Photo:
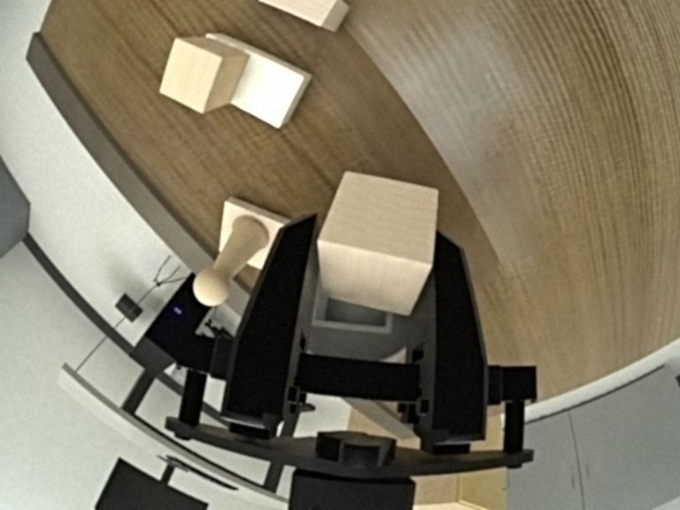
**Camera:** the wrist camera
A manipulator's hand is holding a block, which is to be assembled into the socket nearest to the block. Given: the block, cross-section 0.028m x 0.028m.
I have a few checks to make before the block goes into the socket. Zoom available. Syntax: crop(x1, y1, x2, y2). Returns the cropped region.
crop(310, 180, 500, 370)
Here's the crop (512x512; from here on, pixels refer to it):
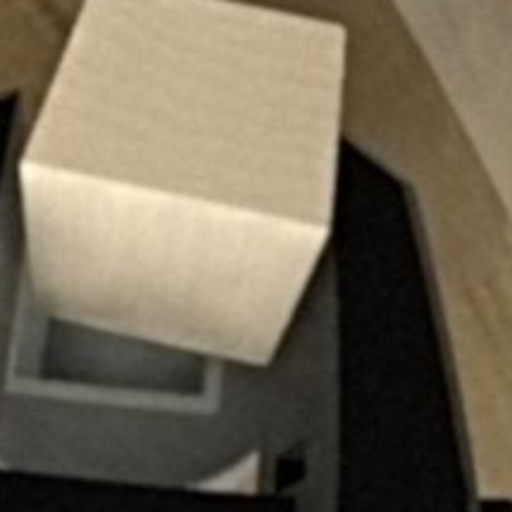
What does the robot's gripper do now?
Tilt the block's back end 10° left and 8° toward the camera, pivoting on its leading end. Roll it 6° counterclockwise, as seen from its back end. Move the block 9.0 mm left and 5.4 mm away from the camera. Then slide it straight in.
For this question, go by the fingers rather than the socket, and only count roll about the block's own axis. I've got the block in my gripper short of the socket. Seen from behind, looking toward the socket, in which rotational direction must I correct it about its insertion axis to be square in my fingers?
Counter-clockwise
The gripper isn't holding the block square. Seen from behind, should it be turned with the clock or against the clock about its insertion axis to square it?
It should be turned against the clock.
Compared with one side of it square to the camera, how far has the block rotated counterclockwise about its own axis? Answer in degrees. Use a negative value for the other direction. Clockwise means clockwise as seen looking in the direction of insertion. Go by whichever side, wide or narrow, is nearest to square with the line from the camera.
-3
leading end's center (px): [173, 243]
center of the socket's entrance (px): [119, 296]
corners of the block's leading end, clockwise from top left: [92, 136], [295, 180], [267, 368], [32, 314]
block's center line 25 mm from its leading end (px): [196, 106]
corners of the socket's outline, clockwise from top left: [43, 206], [220, 218], [202, 396], [13, 376]
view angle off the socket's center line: 20°
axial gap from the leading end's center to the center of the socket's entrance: 29.1 mm
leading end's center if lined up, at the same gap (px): [94, 221]
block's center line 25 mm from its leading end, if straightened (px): [160, 142]
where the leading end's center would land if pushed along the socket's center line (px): [181, 315]
